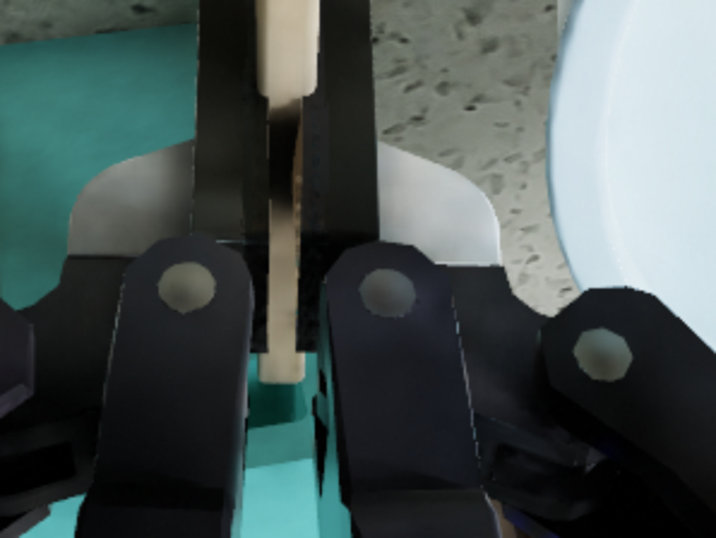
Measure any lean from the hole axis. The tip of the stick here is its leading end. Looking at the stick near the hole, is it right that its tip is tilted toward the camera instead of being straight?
No
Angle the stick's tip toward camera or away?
toward
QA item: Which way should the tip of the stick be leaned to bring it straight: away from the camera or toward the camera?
The tip should be leaned 7° toward the camera.
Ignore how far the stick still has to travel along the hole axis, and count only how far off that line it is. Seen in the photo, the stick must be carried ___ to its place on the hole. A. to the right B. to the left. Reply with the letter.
B
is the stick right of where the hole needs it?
yes
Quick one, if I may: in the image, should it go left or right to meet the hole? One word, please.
left
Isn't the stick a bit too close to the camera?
No
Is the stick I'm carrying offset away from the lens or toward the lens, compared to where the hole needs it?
It's offset away from the lens.
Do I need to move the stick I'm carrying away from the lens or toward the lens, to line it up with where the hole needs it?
I need to move it toward the lens.
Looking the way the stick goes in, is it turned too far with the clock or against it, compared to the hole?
With it
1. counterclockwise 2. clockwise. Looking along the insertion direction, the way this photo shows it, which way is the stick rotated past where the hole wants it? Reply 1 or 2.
2
